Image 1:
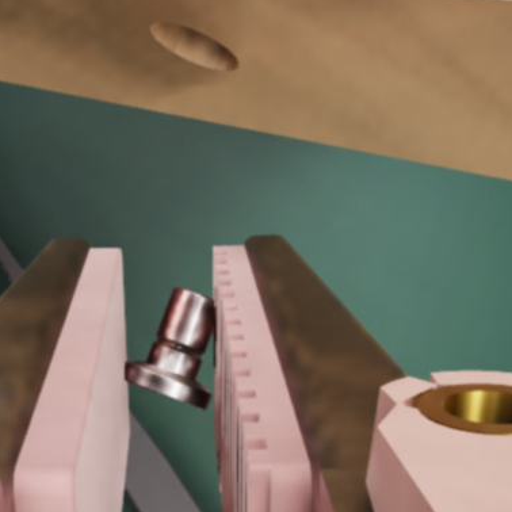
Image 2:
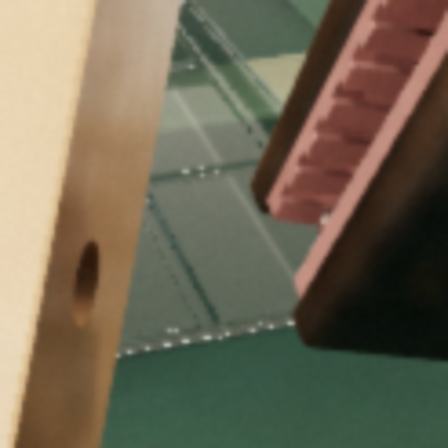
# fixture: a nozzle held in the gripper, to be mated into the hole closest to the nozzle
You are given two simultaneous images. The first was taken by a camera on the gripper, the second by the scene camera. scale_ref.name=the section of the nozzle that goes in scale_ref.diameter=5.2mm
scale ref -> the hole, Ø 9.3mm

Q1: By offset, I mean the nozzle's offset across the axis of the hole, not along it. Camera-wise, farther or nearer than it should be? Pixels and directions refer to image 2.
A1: Farther
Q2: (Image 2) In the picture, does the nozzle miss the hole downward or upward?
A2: It misses upward in the picture.
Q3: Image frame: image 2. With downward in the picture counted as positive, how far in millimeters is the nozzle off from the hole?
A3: -8.4 mm
